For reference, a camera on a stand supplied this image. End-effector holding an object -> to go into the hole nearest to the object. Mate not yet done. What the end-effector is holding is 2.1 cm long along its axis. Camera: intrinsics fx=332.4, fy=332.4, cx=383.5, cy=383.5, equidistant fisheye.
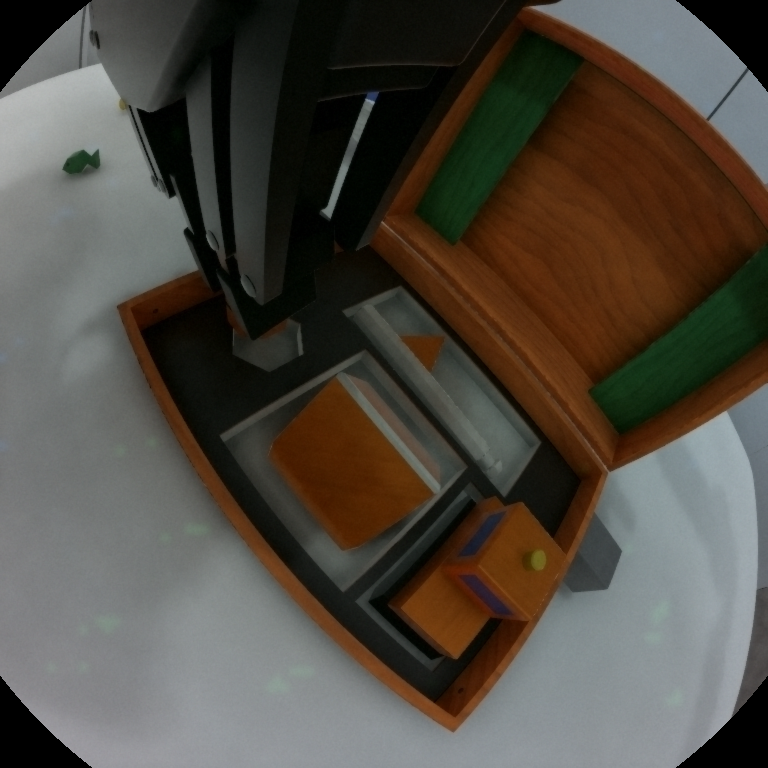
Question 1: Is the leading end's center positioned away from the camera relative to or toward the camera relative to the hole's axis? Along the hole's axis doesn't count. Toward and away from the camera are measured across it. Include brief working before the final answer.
Leading end at (258, 318), hole at (267, 337)
Gap along the axis ≈ 2.0 mm
Pushed straight in, it lands at (258, 323)
Its miss has a component of 13.2 px away from the camera
Scale that way ≈ 3.06 px/mm
Offset = 13.2 / 3.06 = 4.3 mm
=> away

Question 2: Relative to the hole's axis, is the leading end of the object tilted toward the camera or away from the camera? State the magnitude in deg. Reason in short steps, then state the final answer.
If it were straight, the object would be seen about 40° from end-on
It's seen about 47° from end-on
Its upper end leans 47 - 40 = 7° away from the camera, so its leading end points toward the camera
=> toward, 7°

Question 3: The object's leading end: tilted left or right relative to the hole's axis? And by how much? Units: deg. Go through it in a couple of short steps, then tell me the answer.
Leading end at (258, 318)
10 mm back along its center line: (258, 287)
If it were straight, that would be at (261, 291)
The difference has a component of 3.6 px left
At about 4.15 px/mm, that's 3.6 / 4.15 = 0.9 mm
Its upper end leans asin(0.9 / 10) = 5° that way, so its leading end points right
=> right, 5°

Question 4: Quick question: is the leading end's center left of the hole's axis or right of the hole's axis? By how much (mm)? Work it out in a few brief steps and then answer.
Leading end at (258, 318), hole at (267, 337)
Gap along the axis ≈ 2.0 mm
Pushed straight in, it lands at (258, 323)
Its miss has a component of 10.5 px left
Scale that way ≈ 3.79 px/mm
Offset = 10.5 / 3.79 = 2.8 mm
=> left, 2.8 mm

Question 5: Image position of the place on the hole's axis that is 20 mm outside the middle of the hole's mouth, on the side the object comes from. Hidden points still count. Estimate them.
(275, 280)

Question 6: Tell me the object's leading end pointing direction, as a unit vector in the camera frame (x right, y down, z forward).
[-0.25, 0.59, 0.77]
